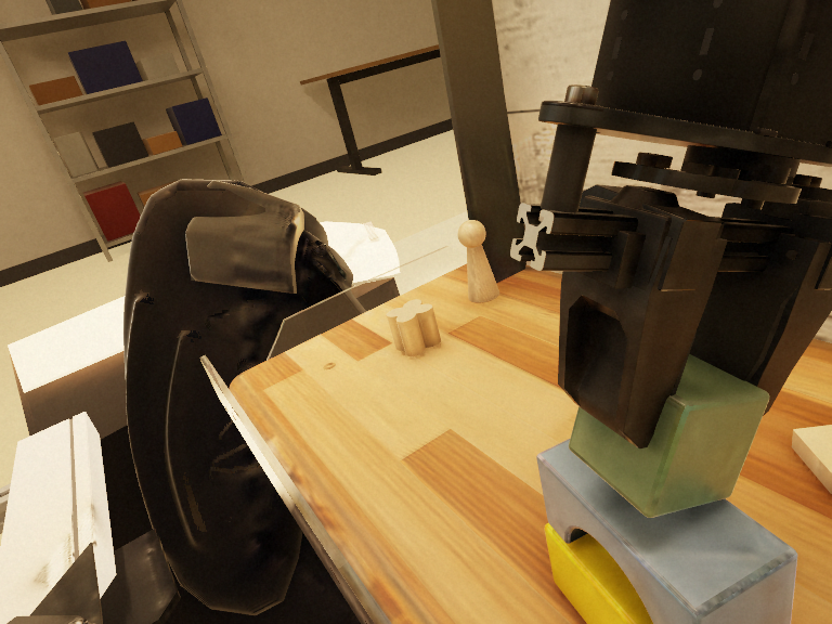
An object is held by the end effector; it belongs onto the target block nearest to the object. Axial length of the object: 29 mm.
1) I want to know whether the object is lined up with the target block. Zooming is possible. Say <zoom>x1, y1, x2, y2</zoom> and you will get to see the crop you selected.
<zoom>332, 124, 832, 624</zoom>
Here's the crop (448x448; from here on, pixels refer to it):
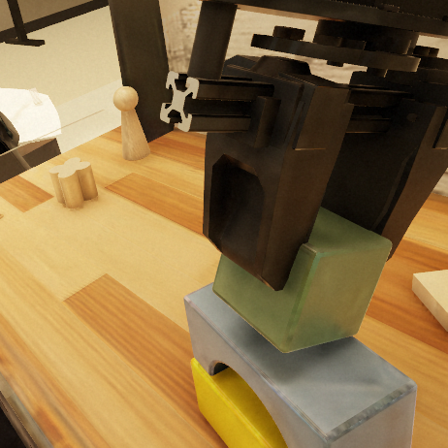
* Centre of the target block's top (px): (281, 331)
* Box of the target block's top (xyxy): [181, 260, 420, 441]
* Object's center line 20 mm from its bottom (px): (300, 251)
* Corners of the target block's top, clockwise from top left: (181, 295), (252, 260), (420, 382), (326, 441)
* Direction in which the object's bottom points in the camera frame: [-0.13, 0.94, 0.33]
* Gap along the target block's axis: 7 mm
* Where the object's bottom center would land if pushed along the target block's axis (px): (282, 332)
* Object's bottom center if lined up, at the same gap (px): (280, 312)
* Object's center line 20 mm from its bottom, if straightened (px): (276, 256)
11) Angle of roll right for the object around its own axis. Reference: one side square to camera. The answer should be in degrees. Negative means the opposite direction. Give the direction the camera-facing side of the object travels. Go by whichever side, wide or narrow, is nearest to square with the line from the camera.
-35
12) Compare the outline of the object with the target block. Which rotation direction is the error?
Counterclockwise
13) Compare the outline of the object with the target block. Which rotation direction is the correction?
Clockwise
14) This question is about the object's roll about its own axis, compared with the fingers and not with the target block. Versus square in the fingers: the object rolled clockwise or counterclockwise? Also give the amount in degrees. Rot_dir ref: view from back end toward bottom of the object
Clockwise, 1 degree
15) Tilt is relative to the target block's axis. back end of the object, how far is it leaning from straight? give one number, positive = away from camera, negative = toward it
+13°
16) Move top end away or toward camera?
toward
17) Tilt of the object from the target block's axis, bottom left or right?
Left
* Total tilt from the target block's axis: 22 degrees
